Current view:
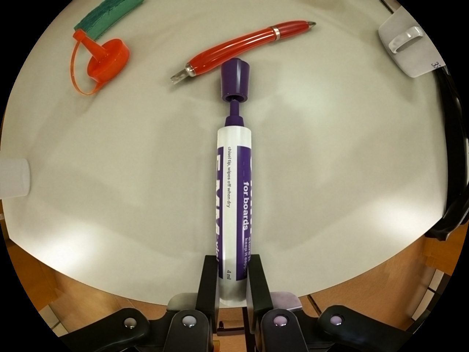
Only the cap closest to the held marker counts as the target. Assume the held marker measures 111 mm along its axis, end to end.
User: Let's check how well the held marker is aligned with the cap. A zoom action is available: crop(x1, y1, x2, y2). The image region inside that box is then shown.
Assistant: crop(180, 70, 280, 170)
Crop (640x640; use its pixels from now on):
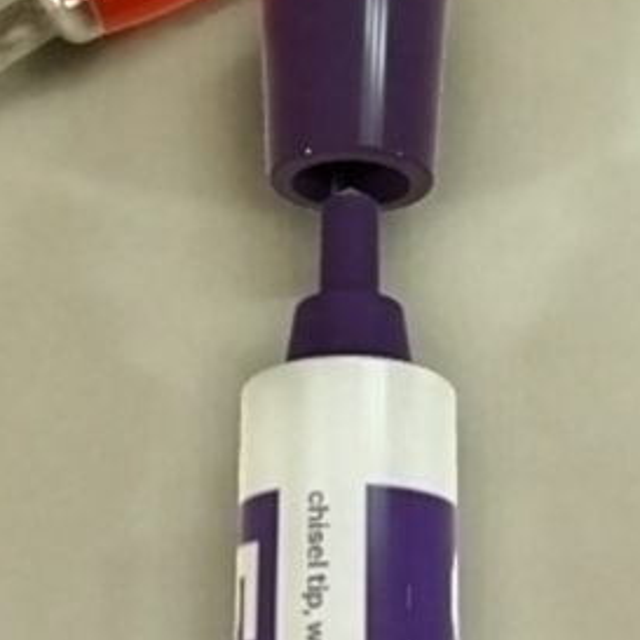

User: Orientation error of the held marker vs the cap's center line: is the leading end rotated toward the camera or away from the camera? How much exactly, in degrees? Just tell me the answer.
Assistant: 7° away

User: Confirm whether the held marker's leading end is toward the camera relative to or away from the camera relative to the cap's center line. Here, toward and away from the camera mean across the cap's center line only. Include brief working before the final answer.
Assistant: Leading end at [350, 188], cap at [351, 184]
Gap along the axis ≈ 3.8 mm
Pushed straight in, it lands at [350, 149]
Its miss has a component of 35.5 px toward the camera
Scale that way ≈ 4.59 px/mm
Offset = 35.5 / 4.59 = 7.7 mm
Final answer: Toward

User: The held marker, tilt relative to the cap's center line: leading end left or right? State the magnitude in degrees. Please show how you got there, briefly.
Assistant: Leading end at [350, 188]
30 mm back along its center line: [347, 525]
If it were straight, that would be at [344, 532]
The difference has a component of 3.4 px right
At about 12.64 px/mm, that's 3.4 / 12.64 = 0.3 mm
Its back end leans asin(0.3 / 30) = 1° that way, so its leading end points left
Final answer: 1° left

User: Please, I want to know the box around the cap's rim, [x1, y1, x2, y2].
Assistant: [291, 159, 411, 207]

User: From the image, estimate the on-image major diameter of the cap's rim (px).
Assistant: 120

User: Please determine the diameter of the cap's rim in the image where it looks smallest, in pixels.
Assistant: 48

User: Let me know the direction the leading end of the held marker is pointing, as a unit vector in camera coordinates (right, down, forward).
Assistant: [0.01, -1.00, 0.07]
